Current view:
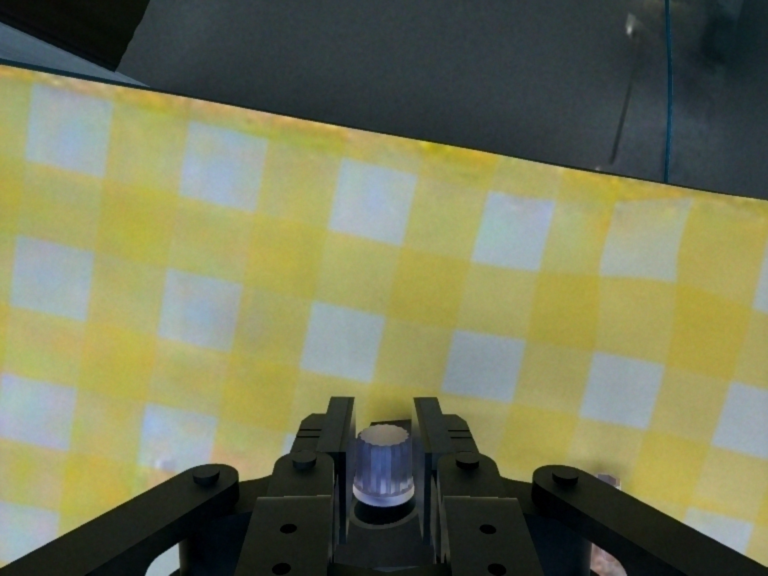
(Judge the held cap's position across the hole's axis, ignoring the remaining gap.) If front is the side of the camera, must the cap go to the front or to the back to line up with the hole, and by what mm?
To the back, 3 mm.
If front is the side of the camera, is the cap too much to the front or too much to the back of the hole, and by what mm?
Too much to the front, 3 mm.
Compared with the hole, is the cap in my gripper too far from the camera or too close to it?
It's too close to the camera.
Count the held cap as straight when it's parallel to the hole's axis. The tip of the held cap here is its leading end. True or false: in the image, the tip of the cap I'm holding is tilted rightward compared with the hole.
False
